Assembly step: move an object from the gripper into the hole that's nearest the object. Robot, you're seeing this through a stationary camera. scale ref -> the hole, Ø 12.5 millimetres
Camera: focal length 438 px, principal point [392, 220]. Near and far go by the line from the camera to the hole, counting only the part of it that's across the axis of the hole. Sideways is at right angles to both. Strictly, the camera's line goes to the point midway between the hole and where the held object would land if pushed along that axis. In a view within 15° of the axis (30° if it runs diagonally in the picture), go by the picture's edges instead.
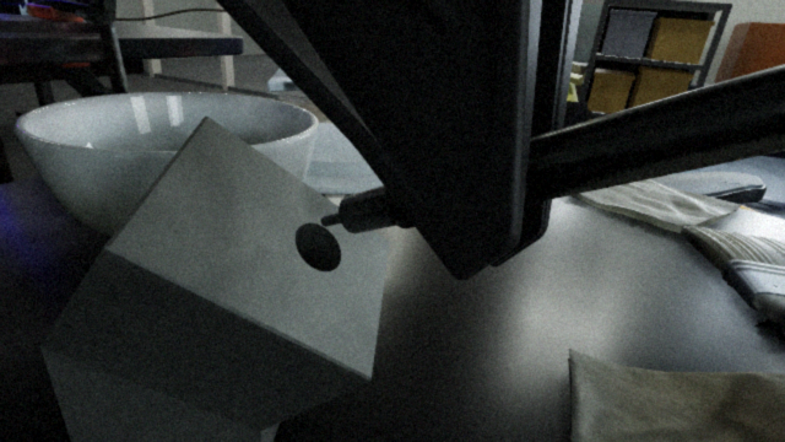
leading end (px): [322, 222]
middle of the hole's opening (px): [319, 246]
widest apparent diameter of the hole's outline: 55 px
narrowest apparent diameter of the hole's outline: 38 px
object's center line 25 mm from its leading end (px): [414, 199]
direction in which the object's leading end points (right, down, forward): [-0.77, 0.17, 0.62]
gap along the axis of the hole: 6 mm
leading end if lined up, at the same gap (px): [334, 234]
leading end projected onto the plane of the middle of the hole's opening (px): [307, 235]
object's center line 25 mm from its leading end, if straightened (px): [399, 155]

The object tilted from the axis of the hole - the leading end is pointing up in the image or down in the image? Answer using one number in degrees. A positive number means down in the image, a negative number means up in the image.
-18
